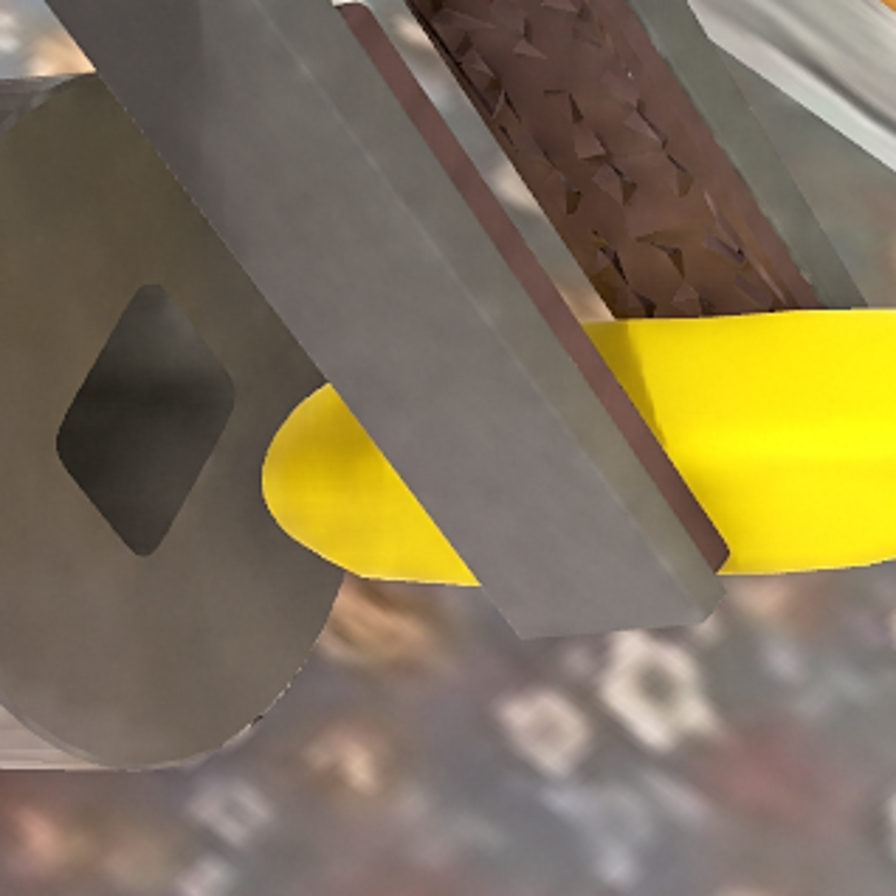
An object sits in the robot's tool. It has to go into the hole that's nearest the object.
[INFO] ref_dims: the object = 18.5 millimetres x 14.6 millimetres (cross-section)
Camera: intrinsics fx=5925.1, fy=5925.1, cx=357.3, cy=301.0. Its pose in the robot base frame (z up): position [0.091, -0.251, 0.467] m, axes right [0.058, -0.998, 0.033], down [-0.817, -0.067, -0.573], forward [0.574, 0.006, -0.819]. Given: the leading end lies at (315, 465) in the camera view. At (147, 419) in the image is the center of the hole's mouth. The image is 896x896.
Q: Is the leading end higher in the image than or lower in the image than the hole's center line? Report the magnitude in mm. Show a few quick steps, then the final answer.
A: Leading end at (315, 465), hole at (147, 419)
Gap along the axis ≈ 15.8 mm
Pushed straight in, it lands at (172, 470)
Its miss has a component of 52.2 px toward the bottom of the picture
Scale that way ≈ 11.93 px/mm
Offset = 52.2 / 11.93 = 4.4 mm
Final answer: 4.4 mm lower

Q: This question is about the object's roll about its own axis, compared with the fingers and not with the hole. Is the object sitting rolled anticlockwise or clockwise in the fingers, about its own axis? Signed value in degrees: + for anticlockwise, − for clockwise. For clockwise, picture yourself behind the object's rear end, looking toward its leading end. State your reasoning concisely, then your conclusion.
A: Across its leading end, its midline runs from (282, 418) to (348, 513)
Square in the fingers, that would run from (284, 415) to (347, 515)
So it's rolled about 3° anticlockwise
Final answer: 3

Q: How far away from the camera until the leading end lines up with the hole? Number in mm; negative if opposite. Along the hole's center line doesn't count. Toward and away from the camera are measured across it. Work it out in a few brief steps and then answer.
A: Leading end at (315, 465), hole at (147, 419)
Gap along the axis ≈ 15.8 mm
Pushed straight in, it lands at (172, 470)
Its miss has a component of 22.8 px further from the camera
Scale that way ≈ 7.9 px/mm
Offset = 22.8 / 7.9 = 2.9 mm
Final answer: -2.9

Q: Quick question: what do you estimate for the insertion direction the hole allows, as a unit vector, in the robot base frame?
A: [0.29, 0.77, -0.57]

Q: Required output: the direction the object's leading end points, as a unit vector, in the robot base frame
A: [0.32, 0.71, -0.63]

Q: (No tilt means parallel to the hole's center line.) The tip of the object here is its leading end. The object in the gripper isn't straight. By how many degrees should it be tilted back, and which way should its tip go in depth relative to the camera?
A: 5°, tip toward the camera

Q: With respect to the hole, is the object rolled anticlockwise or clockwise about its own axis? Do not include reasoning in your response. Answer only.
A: Clockwise

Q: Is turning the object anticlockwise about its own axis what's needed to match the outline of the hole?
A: Yes

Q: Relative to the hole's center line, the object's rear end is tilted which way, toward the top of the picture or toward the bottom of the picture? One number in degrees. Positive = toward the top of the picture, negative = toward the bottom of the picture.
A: 1
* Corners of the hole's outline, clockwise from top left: (148, 267), (244, 393), (146, 570), (46, 445)
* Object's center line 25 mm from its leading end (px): (536, 454)
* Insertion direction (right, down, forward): [-0.77, 0.04, 0.64]
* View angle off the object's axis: 45°
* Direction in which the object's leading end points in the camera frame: [-0.71, 0.05, 0.71]
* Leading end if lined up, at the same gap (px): (291, 413)
